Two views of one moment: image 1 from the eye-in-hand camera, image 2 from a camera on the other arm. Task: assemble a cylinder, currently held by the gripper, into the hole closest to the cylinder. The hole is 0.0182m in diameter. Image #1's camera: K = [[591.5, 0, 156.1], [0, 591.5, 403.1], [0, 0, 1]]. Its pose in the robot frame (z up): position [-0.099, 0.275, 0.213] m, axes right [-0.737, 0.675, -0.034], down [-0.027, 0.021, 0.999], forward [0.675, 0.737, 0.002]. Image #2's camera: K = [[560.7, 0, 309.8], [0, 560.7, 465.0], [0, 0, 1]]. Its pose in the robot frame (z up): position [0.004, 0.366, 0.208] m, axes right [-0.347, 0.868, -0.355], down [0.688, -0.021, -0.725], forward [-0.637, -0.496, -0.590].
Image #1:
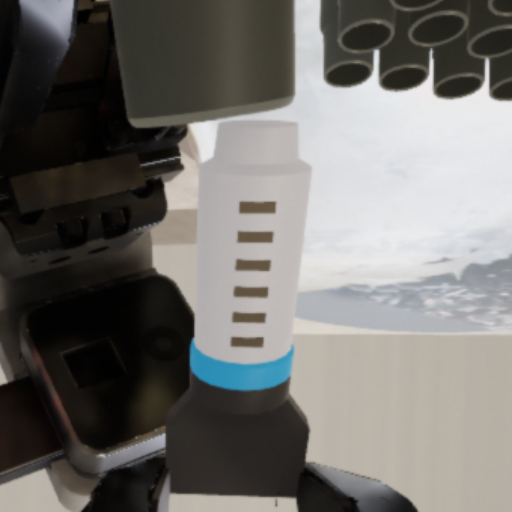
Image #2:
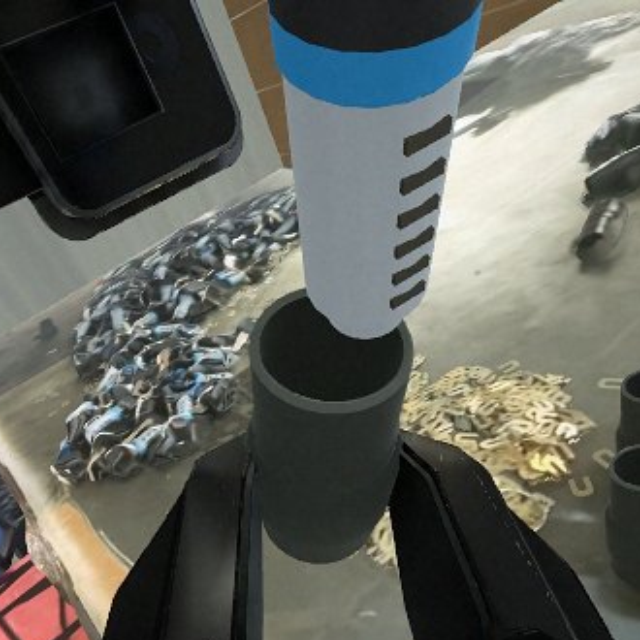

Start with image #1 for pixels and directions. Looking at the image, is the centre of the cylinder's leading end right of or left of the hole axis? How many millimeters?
5.9 mm right

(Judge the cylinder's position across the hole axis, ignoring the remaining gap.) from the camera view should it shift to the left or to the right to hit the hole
to the left

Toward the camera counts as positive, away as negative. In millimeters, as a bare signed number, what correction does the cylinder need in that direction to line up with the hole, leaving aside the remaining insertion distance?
-0.8

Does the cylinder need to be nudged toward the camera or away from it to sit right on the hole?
Away from it

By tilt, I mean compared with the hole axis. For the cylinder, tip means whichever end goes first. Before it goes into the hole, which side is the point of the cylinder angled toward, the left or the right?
It's angled toward the right.

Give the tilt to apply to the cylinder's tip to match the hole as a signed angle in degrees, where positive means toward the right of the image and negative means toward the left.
-8°
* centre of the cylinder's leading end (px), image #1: [258, 123]
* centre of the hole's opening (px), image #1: [210, 114]
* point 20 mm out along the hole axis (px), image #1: [223, 268]
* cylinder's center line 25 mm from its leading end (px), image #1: [244, 311]
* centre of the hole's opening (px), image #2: [331, 340]
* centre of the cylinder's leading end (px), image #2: [365, 306]
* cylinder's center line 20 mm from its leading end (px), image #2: [369, 163]
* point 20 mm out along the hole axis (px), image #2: [344, 194]
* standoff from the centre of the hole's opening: 1.8 mm
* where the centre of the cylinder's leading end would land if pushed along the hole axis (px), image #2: [363, 317]
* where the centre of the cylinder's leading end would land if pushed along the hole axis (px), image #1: [257, 107]

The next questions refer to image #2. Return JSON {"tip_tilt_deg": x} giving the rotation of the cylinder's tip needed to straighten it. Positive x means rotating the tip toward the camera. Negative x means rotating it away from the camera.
{"tip_tilt_deg": 6}

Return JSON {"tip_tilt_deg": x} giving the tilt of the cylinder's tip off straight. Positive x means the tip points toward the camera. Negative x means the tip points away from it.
{"tip_tilt_deg": -6}
